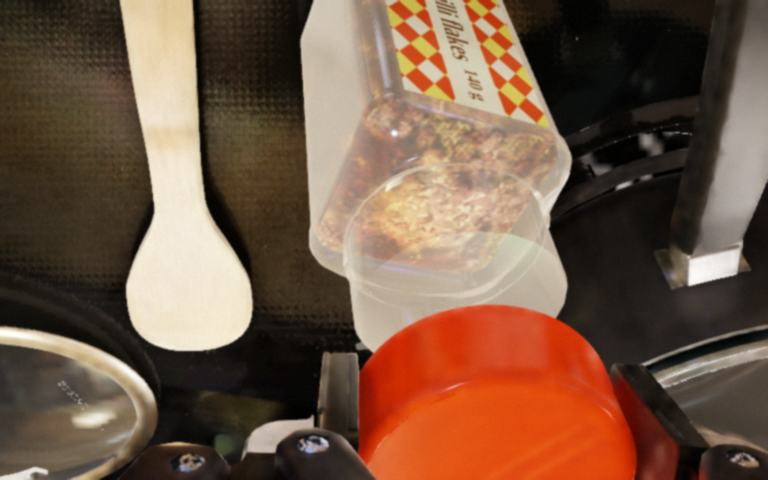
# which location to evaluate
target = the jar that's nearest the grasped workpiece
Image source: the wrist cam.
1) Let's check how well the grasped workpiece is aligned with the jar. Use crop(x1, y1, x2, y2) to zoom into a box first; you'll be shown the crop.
crop(250, 30, 700, 480)
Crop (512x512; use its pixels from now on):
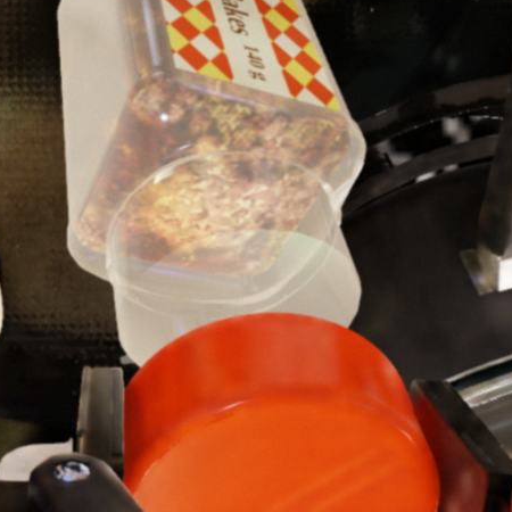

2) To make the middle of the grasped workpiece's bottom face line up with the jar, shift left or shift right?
Right

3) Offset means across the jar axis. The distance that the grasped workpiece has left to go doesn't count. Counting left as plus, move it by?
-1.4 mm

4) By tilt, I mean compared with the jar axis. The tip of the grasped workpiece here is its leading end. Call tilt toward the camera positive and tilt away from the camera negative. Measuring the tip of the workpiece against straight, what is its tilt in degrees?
-19°

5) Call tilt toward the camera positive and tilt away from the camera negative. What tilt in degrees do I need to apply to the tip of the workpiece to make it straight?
+19°

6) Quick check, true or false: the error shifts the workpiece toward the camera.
False
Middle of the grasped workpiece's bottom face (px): [260, 437]
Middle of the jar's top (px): [239, 316]
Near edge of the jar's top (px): [220, 234]
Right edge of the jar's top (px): [361, 289]
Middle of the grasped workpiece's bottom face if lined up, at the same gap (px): [264, 421]
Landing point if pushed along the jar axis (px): [236, 332]
